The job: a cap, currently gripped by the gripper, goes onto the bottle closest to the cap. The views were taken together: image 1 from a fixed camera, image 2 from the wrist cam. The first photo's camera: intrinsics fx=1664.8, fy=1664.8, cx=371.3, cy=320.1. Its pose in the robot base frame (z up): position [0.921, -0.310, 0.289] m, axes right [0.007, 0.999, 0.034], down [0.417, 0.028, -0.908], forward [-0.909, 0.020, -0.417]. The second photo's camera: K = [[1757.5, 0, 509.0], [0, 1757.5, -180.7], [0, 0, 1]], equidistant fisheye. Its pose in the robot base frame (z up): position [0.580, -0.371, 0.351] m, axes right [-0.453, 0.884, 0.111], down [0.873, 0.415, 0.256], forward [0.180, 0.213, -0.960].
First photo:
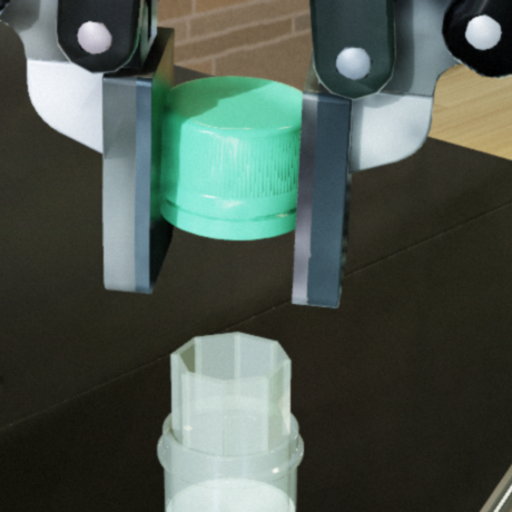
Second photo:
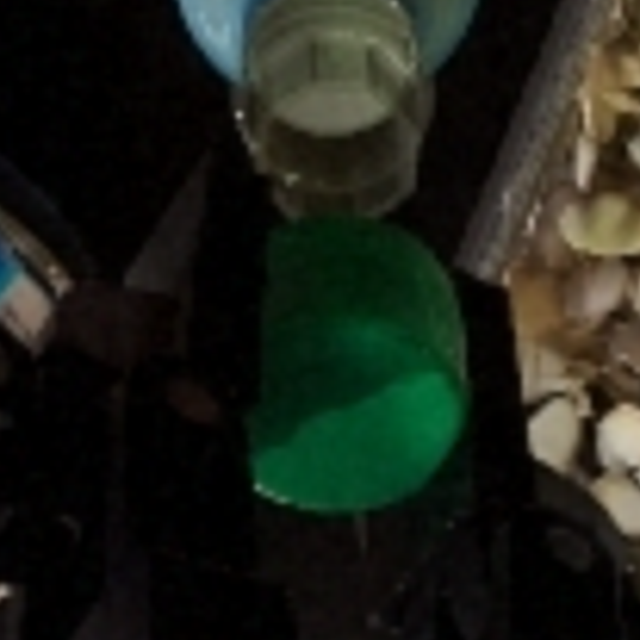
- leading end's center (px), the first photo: (235, 207)
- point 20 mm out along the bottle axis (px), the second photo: (340, 236)
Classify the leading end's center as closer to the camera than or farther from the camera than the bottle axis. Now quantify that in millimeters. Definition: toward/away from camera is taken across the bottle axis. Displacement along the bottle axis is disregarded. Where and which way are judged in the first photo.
closer, 4.1 mm
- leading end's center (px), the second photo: (335, 312)
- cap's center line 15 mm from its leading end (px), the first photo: (237, 121)
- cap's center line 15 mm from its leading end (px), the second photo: (338, 400)
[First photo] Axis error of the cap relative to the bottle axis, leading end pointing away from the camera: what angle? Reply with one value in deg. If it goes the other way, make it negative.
+4
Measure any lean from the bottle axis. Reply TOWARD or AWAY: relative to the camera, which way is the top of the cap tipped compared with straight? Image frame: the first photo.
TOWARD
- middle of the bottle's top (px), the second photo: (336, 156)
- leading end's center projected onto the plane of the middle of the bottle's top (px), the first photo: (235, 367)
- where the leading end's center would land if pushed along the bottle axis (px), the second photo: (329, 187)
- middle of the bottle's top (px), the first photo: (230, 357)
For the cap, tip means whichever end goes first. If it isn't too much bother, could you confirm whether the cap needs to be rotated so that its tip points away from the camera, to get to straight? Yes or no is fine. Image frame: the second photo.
Yes
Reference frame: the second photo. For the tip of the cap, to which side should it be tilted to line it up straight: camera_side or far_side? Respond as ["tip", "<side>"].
["tip", "far_side"]
